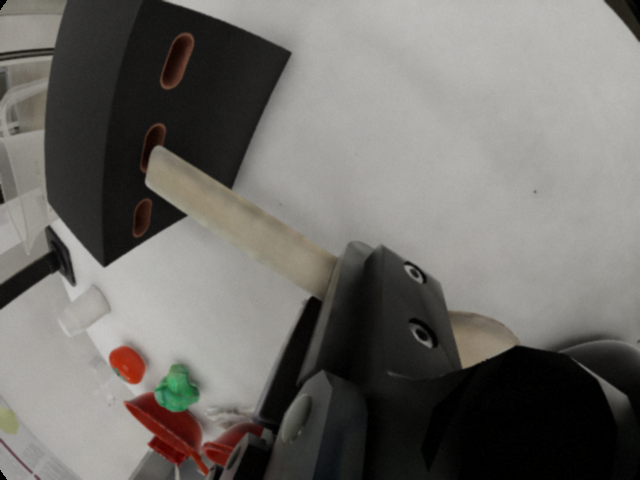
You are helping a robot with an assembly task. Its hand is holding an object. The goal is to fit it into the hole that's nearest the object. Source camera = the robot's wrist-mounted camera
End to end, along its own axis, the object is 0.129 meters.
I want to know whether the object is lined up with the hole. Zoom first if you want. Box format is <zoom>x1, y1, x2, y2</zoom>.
<zoom>40, 40, 310, 310</zoom>
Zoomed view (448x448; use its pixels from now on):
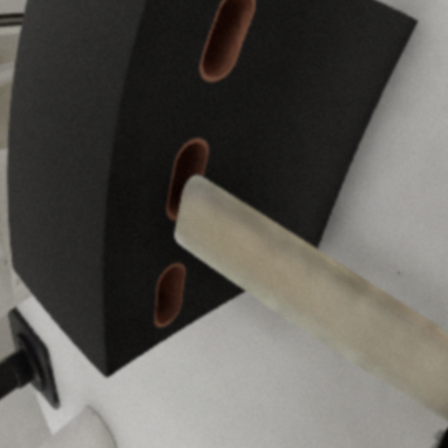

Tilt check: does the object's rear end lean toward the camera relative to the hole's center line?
No

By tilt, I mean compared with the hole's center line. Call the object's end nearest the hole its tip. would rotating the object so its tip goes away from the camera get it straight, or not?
yes

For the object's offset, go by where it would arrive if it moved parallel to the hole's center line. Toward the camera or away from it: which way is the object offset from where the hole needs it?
Toward

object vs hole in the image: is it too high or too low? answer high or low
low

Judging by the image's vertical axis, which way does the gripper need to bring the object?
Up

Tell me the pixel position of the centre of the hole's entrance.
(187, 180)

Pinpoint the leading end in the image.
(185, 207)

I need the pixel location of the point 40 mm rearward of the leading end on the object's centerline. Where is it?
(380, 337)

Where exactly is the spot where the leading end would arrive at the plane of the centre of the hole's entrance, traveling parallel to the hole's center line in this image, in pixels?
(157, 187)

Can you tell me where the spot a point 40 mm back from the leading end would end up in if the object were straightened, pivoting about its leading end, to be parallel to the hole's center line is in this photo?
(377, 338)
